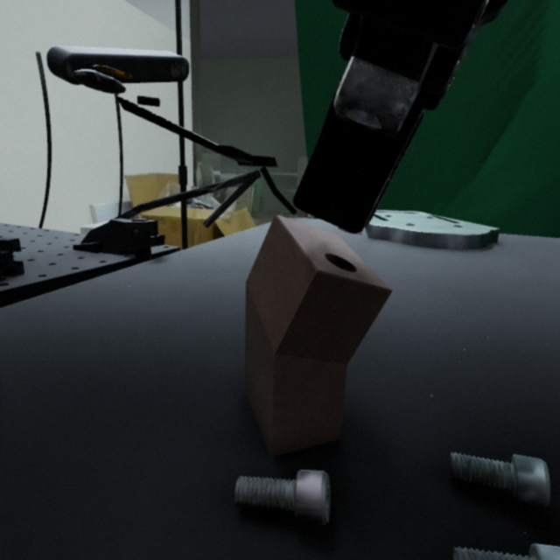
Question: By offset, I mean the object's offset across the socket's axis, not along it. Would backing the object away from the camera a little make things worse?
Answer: Yes

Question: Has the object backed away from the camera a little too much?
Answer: Yes

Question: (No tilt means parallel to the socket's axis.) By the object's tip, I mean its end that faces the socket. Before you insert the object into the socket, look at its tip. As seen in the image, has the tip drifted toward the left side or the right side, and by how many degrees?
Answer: The right side, 11 degrees

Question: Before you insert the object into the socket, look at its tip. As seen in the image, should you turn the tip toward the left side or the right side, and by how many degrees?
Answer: The left side, 11 degrees

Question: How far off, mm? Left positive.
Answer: 2.0 mm

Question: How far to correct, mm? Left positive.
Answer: -2.0 mm
